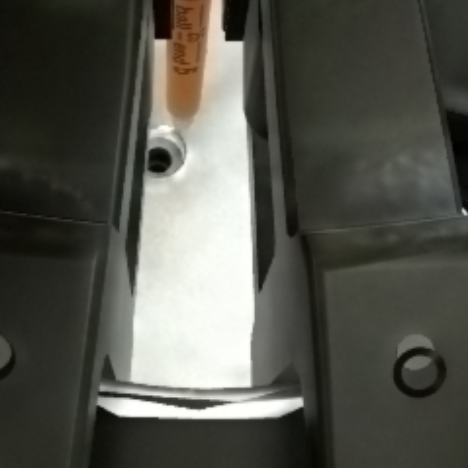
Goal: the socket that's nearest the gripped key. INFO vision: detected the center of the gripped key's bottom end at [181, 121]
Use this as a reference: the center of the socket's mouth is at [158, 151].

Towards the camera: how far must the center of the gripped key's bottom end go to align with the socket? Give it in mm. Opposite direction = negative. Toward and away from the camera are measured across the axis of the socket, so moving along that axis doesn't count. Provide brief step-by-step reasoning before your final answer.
Bottom at [181, 121], socket at [158, 151]
Gap along the axis ≈ 8.6 mm
Pushed straight in, it lands at [180, 134]
Its miss has a component of 18.3 px farther from the camera
Scale that way ≈ 3.99 px/mm
Offset = 18.3 / 3.99 = 4.6 mm
So: 4.6

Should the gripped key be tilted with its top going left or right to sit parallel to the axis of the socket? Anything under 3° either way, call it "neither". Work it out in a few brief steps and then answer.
Bottom at [181, 121]
50 mm back along its center line: [187, 18]
If it were straight, that would be at [192, 21]
The difference has a component of 5.2 px left
At about 5.69 px/mm, that's 5.2 / 5.69 = 0.9 mm
Its top leans asin(0.9 / 50) = 1° that way, so its bottom points right
So: neither

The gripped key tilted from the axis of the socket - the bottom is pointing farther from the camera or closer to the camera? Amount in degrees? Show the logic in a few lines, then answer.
Bottom at [181, 121]
50 mm back along its center line: [187, 18]
If it were straight, that would be at [192, 21]
The difference has a component of 2.8 px farther from the camera
At about 5.02 px/mm, that's 2.8 / 5.02 = 0.6 mm
Its top leans asin(0.6 / 50) = 1° that way, so its bottom points closer to the camera
So: Closer, 1°
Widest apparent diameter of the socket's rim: 52 px
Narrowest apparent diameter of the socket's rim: 48 px
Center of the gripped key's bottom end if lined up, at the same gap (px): [159, 139]
